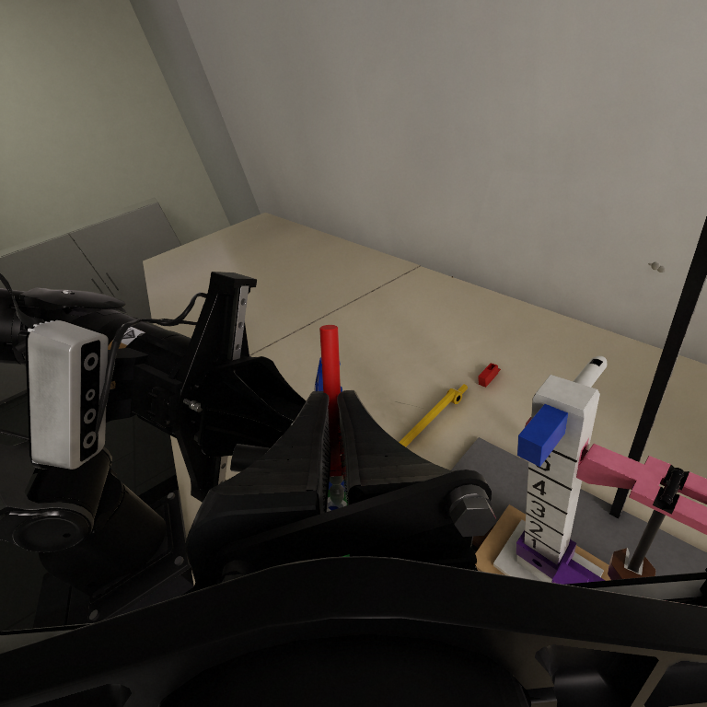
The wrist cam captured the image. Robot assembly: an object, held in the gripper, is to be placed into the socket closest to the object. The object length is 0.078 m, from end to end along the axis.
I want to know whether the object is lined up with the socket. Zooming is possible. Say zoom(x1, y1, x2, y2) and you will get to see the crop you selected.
zoom(300, 430, 400, 530)
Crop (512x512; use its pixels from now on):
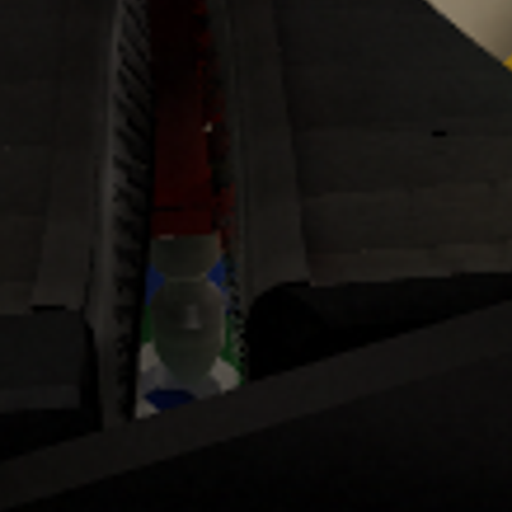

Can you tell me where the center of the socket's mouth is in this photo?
(181, 390)

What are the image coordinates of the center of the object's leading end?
(190, 373)

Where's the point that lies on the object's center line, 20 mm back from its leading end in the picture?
(181, 176)

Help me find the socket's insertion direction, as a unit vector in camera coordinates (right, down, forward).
[-0.22, 0.92, 0.32]

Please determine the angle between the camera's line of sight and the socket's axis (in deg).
48

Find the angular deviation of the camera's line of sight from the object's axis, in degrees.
46

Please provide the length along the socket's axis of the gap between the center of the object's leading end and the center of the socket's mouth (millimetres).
2

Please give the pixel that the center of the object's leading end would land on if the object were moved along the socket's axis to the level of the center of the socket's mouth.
(186, 391)

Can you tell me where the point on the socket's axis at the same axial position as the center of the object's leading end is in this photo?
(185, 372)

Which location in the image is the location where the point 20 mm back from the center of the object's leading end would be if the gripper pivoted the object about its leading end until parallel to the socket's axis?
(241, 175)

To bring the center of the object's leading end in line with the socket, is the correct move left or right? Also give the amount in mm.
0 mm

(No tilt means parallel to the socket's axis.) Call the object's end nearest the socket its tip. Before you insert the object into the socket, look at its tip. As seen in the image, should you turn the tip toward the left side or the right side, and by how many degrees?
The left side, 13 degrees

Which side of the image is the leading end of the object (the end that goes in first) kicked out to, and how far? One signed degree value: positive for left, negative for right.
-13°

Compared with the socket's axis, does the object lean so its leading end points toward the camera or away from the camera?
away

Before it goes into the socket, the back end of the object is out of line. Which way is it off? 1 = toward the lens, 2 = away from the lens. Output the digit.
1

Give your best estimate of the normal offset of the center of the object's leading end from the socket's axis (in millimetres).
0
